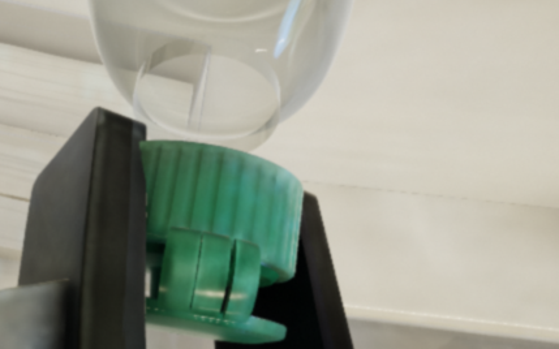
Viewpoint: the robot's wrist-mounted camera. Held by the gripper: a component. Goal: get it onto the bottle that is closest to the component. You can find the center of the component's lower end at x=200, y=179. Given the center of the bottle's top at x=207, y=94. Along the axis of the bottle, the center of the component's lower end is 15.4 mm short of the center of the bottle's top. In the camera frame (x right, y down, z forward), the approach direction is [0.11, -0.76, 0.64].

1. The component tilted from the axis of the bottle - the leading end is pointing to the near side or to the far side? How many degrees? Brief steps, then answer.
If it were straight, the component would be seen about 52° from end-on
It's seen about 72° from end-on
Its rear end leans 72 - 52 = 20° to the far side, so its leading end points to the near side
Answer: near side, 20 deg

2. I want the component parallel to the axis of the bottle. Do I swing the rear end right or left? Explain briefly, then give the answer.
Leading end at x=200, y=179
20 mm back along its center line: x=178, y=318
If it were straight, that would be at x=187, y=306
The difference has a component of 7.8 px left
At about 7.72 px/mm, that's 7.8 / 7.72 = 1.0 mm
Its rear end leans asin(1.0 / 20) = 3° that way, so its leading end points right
Answer: right

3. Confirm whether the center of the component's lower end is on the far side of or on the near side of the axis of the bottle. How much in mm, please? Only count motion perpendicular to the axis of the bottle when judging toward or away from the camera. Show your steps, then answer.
Leading end at x=200, y=179, bottle at x=207, y=94
Gap along the axis ≈ 15.4 mm
Pushed straight on, it lands at x=208, y=106
Its miss has a component of 12.3 px to the far side
Scale that way ≈ 4.41 px/mm
Offset = 12.3 / 4.41 = 2.8 mm
Answer: far side, 2.8 mm

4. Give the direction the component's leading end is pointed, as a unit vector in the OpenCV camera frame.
[0.16, -0.93, 0.34]
